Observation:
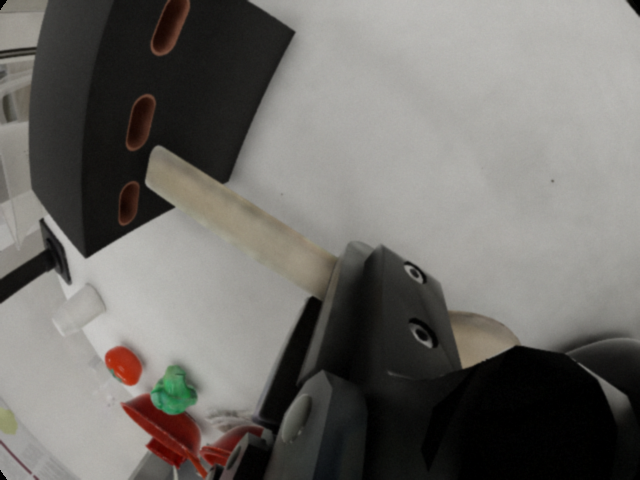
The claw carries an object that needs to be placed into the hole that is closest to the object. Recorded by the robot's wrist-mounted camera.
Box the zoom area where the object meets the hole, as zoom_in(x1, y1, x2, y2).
zoom_in(100, 60, 310, 270)
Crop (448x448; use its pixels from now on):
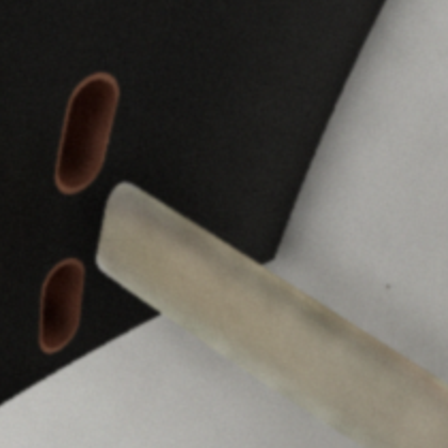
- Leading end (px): [110, 224]
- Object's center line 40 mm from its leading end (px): [361, 390]
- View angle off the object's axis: 55°
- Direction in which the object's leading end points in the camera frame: [-0.85, -0.53, -0.05]
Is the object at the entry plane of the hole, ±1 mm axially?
No
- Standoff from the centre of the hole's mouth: 8 mm
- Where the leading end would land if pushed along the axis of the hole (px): [75, 199]
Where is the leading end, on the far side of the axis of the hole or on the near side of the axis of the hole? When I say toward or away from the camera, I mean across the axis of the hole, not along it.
Far side
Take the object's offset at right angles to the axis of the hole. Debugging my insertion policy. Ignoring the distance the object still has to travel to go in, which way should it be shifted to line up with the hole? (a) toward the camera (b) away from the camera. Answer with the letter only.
a
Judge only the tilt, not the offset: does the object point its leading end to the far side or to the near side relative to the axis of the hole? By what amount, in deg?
Near side, 3°
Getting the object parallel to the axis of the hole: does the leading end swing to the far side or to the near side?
Far side
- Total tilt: 3°
